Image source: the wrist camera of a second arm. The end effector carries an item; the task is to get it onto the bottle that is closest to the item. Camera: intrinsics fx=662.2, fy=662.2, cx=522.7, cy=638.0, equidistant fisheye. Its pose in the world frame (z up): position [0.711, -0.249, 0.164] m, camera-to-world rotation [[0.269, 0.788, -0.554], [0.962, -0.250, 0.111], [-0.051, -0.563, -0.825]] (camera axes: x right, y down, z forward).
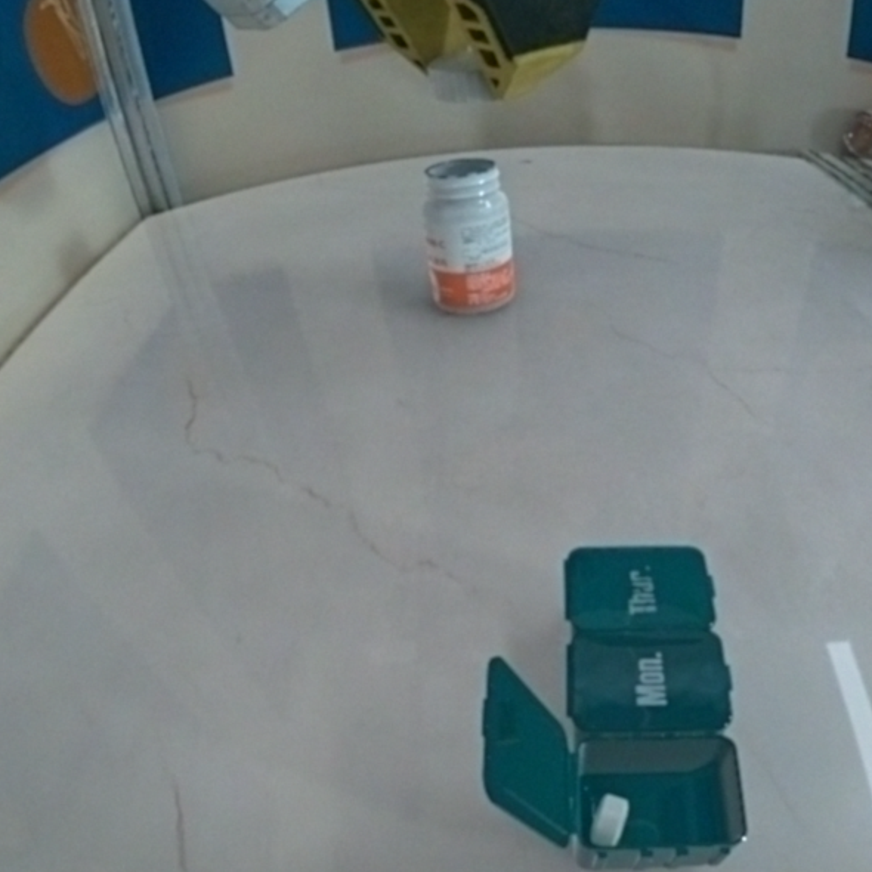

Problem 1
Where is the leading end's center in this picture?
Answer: (479, 89)

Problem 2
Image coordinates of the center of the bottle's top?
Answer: (460, 166)

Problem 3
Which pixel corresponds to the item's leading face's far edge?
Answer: (477, 78)

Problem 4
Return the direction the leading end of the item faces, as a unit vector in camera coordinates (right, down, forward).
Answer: [0.03, 0.43, 0.90]

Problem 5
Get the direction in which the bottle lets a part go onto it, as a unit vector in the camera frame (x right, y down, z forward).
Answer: [0.05, 0.56, 0.82]

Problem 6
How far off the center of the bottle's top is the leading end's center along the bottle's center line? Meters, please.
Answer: 0.0428 m

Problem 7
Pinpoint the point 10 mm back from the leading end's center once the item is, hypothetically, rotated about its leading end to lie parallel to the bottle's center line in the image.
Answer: (477, 69)

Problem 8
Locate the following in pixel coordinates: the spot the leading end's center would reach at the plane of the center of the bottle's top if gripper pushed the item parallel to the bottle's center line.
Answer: (486, 174)

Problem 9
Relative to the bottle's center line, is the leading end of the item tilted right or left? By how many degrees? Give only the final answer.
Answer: left, 0.2 degrees

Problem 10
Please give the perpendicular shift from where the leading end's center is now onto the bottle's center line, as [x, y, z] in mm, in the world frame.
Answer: [-22.9, -7.9, 0.0]

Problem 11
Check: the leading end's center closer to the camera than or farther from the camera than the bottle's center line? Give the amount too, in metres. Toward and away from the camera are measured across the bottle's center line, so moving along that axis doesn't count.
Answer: Hard to tell from this view: probably between 0.0270 m closer and 0.0140 m closer. A closer look or another angle would help.

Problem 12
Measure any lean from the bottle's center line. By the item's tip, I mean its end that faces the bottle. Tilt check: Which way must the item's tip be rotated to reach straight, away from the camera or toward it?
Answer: The tip must be rotated 8.8° toward the camera.

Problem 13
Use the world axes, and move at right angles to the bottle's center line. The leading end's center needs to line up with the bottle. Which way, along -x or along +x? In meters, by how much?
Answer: Unclear from this view: probably between 0.0320 m -x and 0.0210 m -x. I'd look again from closer, or from another side.

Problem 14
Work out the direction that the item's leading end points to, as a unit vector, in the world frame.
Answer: [-0.15, 0.03, -0.99]
